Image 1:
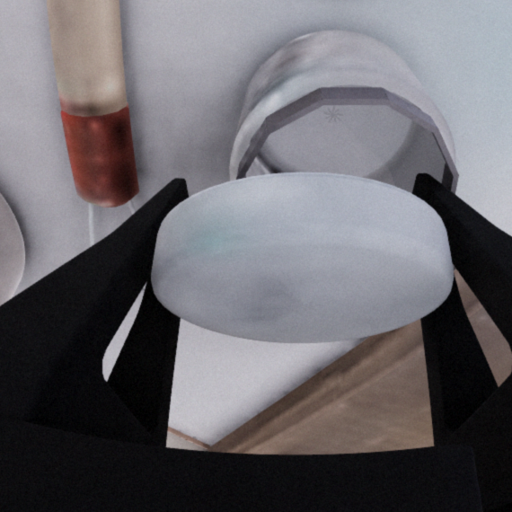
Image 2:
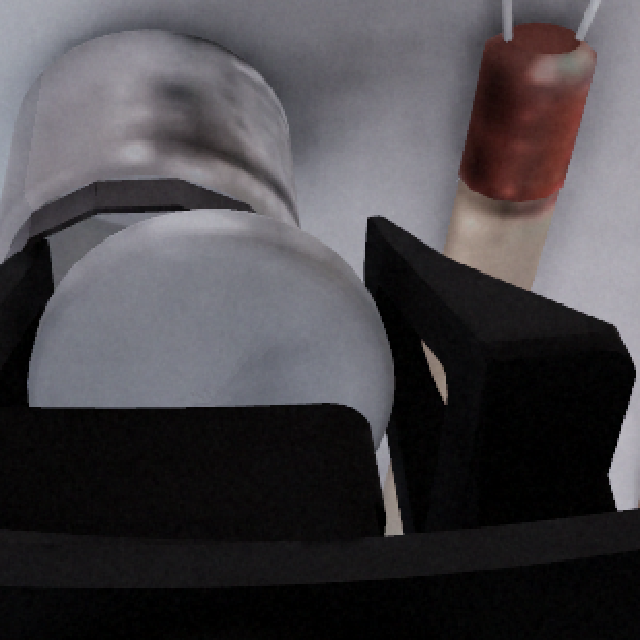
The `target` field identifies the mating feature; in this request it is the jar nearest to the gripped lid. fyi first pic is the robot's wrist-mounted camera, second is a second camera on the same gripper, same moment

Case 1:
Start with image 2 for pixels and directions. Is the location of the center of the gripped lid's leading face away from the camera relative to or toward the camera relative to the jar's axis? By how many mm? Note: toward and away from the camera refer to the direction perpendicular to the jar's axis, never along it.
toward, 3.0 mm
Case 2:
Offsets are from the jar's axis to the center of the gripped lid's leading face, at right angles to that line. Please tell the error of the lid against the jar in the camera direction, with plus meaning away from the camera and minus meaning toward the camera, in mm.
-3.0 mm
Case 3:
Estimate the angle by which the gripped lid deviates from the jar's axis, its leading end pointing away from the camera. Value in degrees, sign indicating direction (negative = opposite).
22
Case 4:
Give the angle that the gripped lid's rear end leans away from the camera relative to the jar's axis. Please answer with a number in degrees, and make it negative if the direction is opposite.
-22
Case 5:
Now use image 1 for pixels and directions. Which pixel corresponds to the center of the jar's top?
(349, 202)
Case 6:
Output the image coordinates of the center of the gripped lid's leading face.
(302, 258)
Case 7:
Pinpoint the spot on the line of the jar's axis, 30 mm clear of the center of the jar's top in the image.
(364, 294)
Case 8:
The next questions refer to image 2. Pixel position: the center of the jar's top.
(146, 311)
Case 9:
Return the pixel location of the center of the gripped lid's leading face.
(210, 371)
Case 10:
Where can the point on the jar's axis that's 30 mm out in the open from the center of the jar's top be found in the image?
(143, 442)
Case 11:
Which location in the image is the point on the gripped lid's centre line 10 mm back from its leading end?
(211, 400)
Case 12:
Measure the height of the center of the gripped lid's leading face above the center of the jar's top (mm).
16.8 mm
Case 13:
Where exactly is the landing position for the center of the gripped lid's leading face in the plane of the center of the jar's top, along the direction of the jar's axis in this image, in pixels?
(209, 300)
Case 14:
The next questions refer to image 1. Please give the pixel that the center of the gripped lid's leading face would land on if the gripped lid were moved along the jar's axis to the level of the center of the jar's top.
(301, 211)
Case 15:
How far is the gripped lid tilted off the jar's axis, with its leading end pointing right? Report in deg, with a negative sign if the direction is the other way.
3
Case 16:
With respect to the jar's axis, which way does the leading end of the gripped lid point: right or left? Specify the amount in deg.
right, 3°
